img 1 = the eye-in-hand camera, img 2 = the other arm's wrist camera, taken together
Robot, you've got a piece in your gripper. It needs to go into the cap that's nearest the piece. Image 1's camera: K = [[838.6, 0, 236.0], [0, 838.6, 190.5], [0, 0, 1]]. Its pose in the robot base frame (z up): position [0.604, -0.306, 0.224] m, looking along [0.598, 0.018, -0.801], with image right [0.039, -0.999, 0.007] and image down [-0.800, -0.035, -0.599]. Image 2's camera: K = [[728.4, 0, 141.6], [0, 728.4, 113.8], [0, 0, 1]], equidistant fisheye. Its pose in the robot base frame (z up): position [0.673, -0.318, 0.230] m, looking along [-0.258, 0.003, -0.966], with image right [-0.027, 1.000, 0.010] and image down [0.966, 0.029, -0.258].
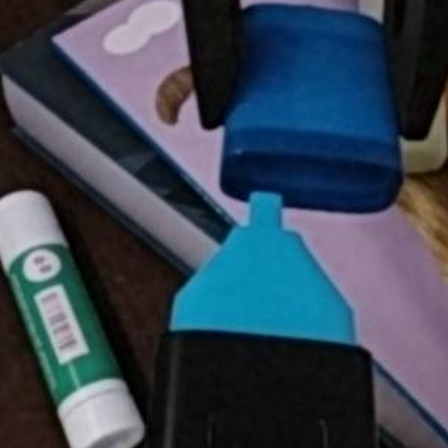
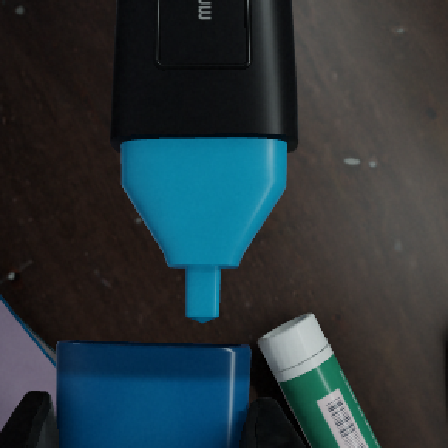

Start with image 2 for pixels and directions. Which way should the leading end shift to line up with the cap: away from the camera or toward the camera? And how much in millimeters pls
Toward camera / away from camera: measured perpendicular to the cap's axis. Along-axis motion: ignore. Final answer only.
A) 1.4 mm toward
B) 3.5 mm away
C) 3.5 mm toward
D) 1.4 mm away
D
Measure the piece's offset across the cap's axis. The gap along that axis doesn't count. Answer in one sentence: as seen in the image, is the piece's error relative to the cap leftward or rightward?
Its error is rightward.
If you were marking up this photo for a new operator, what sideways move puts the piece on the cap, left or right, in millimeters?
Left, 6.6 mm
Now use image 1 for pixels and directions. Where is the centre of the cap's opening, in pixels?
(310, 184)
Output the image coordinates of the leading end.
(266, 192)
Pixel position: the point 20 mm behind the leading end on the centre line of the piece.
(263, 319)
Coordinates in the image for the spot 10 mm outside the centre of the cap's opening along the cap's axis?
(311, 241)
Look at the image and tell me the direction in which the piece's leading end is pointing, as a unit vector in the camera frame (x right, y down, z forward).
[0.04, -0.82, 0.58]
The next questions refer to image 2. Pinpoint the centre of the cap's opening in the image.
(154, 344)
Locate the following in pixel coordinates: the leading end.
(202, 323)
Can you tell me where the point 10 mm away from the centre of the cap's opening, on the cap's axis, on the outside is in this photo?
(156, 274)
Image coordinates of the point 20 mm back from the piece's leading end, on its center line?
(204, 183)
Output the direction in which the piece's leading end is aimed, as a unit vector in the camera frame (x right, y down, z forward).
[-0.03, 0.96, -0.28]
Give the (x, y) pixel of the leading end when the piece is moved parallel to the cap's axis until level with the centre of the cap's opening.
(201, 345)
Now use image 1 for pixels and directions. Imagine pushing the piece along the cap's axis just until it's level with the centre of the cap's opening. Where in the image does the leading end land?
(266, 175)
